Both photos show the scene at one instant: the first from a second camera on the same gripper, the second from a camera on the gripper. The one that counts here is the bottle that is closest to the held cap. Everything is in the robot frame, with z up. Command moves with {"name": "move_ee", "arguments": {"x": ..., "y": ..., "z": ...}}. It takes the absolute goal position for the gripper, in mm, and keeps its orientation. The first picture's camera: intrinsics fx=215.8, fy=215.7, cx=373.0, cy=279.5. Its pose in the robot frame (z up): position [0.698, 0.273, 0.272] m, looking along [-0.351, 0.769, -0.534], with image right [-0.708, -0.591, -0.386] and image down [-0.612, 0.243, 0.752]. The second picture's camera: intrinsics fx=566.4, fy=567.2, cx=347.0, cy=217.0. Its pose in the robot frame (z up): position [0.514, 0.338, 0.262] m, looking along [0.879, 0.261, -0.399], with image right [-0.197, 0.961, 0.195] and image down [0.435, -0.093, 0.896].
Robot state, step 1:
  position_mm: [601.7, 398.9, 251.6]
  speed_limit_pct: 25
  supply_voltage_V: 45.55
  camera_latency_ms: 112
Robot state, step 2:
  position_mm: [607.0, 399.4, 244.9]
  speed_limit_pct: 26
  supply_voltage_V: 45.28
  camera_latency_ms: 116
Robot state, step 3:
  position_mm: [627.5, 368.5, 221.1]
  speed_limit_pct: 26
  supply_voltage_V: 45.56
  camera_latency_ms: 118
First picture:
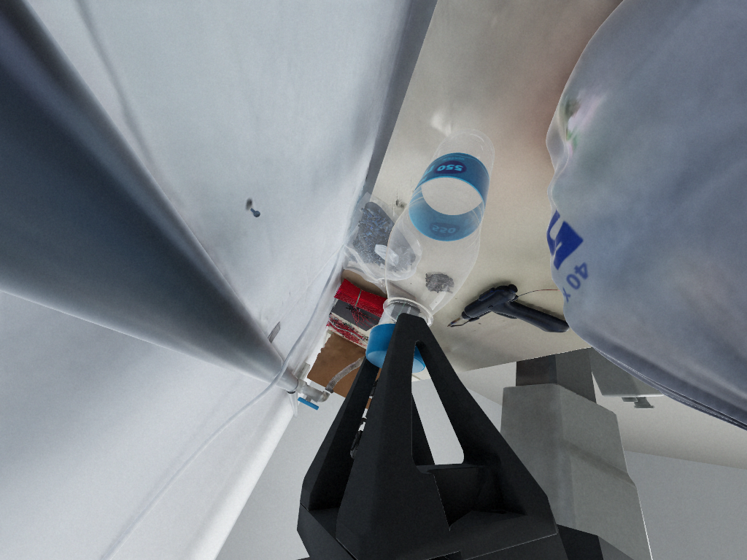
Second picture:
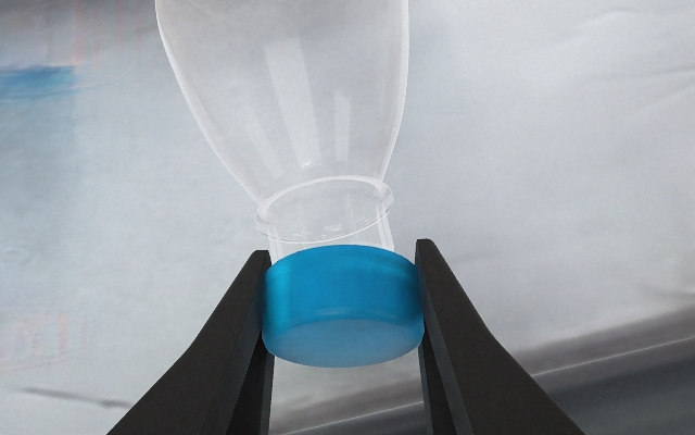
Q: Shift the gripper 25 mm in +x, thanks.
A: {"name": "move_ee", "arguments": {"x": 652.5, "y": 368.5, "z": 221.1}}

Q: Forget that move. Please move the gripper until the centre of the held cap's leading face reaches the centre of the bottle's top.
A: {"name": "move_ee", "arguments": {"x": 627.8, "y": 367.9, "z": 217.9}}
